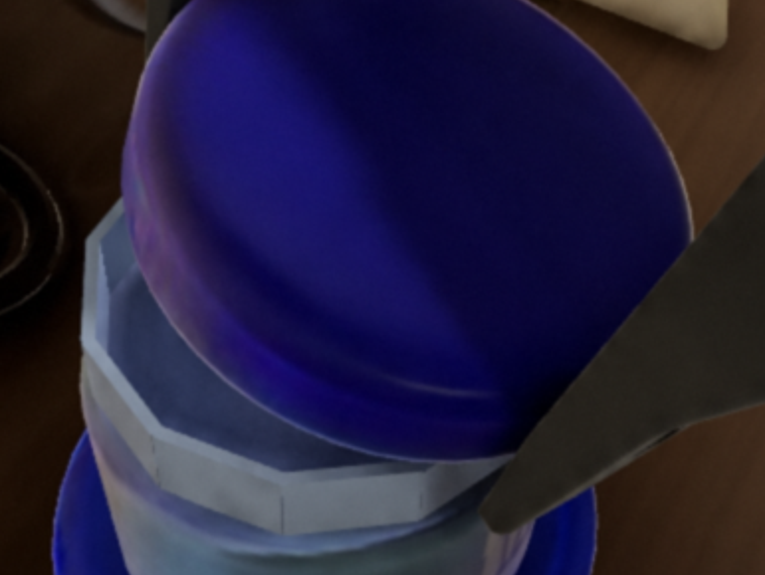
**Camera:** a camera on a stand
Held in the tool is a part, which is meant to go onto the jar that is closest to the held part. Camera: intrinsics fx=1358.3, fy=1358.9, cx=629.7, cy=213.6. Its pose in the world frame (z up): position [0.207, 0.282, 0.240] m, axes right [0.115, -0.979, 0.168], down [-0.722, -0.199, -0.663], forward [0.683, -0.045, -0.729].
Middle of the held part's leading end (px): x=406, y=225
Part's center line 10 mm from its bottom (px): x=434, y=168
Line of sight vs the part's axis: 40°
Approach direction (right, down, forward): [-0.17, 0.66, 0.73]
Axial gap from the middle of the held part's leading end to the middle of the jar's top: 0.008 m
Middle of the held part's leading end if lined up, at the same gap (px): x=334, y=224
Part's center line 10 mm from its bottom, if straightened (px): x=410, y=161
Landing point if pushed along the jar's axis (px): x=402, y=274

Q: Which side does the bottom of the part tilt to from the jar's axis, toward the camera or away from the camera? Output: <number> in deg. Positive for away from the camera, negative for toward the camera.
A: 4

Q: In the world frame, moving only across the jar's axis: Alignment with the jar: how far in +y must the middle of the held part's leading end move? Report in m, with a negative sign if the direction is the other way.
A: 0.007

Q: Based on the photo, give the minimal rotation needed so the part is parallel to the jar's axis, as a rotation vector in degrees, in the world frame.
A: [-15, 0, 0]

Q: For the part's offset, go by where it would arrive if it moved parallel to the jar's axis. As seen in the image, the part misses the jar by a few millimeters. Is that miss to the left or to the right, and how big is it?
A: To the right, 8 mm

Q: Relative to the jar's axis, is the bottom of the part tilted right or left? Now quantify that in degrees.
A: Left, 14°

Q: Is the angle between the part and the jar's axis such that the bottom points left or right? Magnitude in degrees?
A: Left, 14°

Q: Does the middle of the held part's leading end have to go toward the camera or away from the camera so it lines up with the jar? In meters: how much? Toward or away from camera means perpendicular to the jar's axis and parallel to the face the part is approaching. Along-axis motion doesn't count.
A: 0.000 m

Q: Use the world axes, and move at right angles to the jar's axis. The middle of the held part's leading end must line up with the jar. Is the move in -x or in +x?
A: -x
